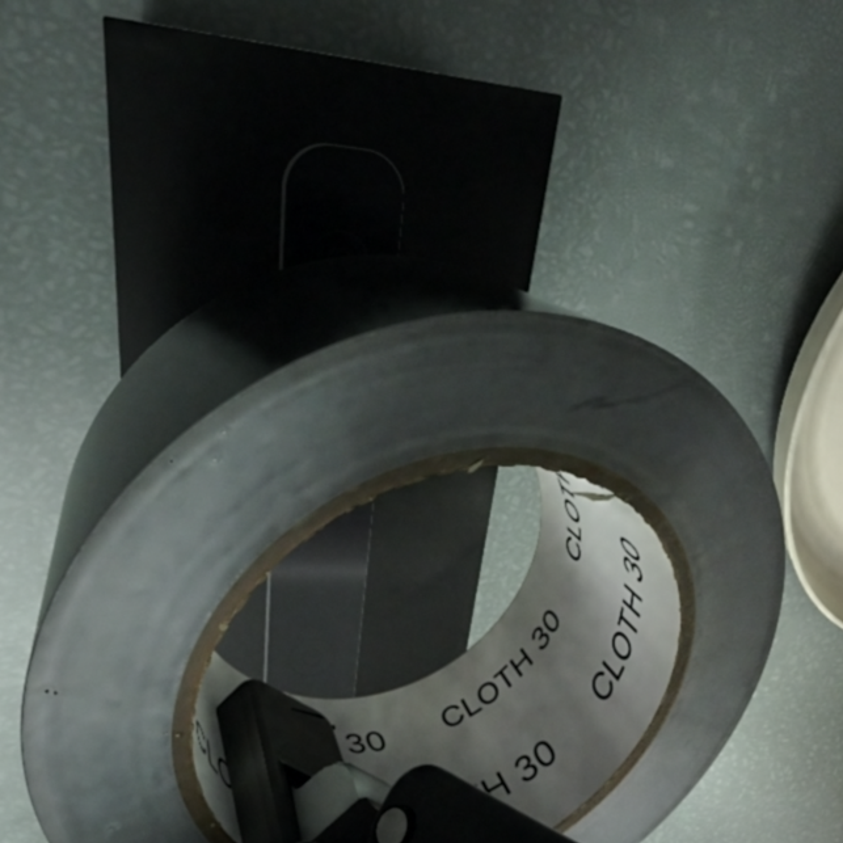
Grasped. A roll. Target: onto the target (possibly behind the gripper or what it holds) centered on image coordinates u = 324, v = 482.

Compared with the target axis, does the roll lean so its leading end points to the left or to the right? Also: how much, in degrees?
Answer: 3.9° left

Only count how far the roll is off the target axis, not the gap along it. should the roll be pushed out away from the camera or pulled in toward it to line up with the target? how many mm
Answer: pushed out away from the camera, 7.4 mm

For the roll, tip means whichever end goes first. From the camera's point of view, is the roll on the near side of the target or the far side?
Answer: The near side.

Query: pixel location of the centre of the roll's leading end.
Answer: (373, 547)

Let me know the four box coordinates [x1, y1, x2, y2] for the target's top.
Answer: [99, 12, 566, 781]

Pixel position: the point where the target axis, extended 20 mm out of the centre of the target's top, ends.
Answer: (335, 515)

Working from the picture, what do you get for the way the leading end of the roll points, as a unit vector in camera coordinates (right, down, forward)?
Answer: [-0.33, -0.42, 0.85]

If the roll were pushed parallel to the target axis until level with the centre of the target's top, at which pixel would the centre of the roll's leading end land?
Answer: (334, 452)

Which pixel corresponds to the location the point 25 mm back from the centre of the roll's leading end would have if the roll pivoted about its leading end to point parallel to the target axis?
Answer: (400, 615)

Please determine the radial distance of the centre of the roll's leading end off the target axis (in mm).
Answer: 9.2
